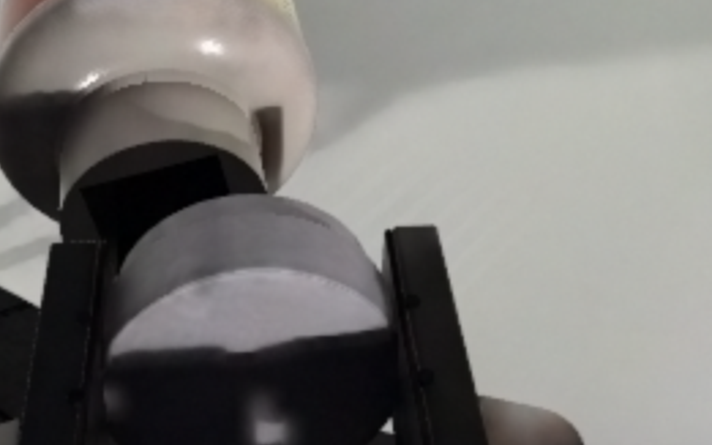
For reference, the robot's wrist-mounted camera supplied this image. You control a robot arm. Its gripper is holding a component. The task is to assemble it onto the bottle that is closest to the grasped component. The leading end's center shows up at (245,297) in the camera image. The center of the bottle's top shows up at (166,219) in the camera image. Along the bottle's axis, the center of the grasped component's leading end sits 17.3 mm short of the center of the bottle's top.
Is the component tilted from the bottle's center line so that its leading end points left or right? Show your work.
Leading end at (245,297)
10 mm back along its center line: (249,351)
If it were straight, that would be at (255,356)
The difference has a component of 4.9 px left
At about 7.58 px/mm, that's 4.9 / 7.58 = 0.6 mm
Its tail end leans asin(0.6 / 10) = 3° that way, so its leading end points right
=> right
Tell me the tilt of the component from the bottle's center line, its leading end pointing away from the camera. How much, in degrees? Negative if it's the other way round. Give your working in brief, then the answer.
If it were straight, the component would be seen about 50° from end-on
It's seen about 44° from end-on
Its tail end leans 50 - 44 = 6° toward the camera, so its leading end points away from the camera
=> 6
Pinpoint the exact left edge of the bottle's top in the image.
(59,235)
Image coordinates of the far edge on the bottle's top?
(177,289)
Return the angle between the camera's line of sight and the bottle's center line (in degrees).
45°
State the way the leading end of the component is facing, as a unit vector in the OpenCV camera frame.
[-0.10, -0.48, 0.87]
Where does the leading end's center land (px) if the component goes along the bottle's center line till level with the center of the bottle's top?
(231,209)
